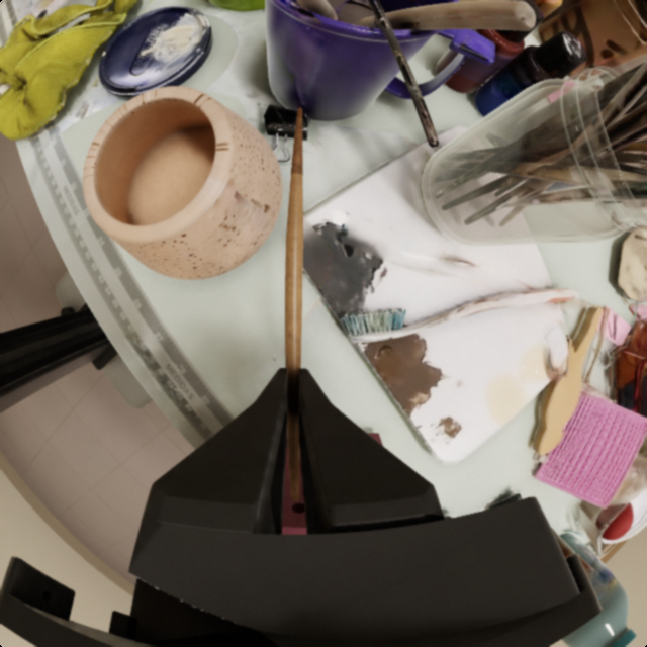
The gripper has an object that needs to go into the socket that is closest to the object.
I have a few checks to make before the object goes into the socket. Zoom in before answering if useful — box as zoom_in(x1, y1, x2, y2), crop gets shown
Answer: zoom_in(240, 440, 350, 550)
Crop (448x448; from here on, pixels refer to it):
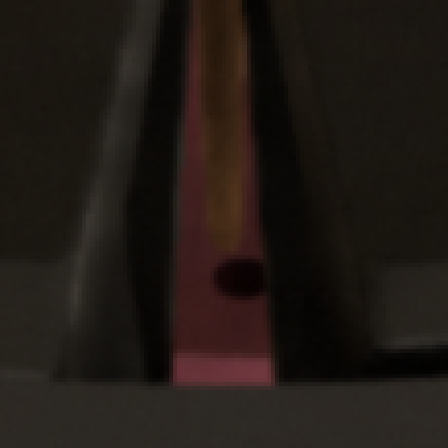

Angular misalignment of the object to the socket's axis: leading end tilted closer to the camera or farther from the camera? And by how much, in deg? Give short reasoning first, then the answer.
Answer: If it were straight, the object would be seen about 48° from end-on
It's seen about 50° from end-on
Its tail end leans 50 - 48 = 2° farther from the camera, so its leading end points closer to the camera
Answer: 2° closer

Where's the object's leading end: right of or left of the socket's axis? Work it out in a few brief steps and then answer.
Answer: Leading end at [226, 245], socket at [243, 278]
Gap along the axis ≈ 5.1 mm
Pushed straight in, it lands at [227, 277]
Its miss has a component of 15.9 px left
Scale that way ≈ 8.91 px/mm
Offset = 15.9 / 8.91 = 1.8 mm
Answer: left

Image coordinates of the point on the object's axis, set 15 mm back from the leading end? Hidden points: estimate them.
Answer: [223, 139]

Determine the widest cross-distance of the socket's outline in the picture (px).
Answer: 62

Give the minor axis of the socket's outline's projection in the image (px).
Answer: 40

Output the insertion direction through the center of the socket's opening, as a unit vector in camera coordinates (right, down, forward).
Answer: [-0.02, 0.98, 0.17]
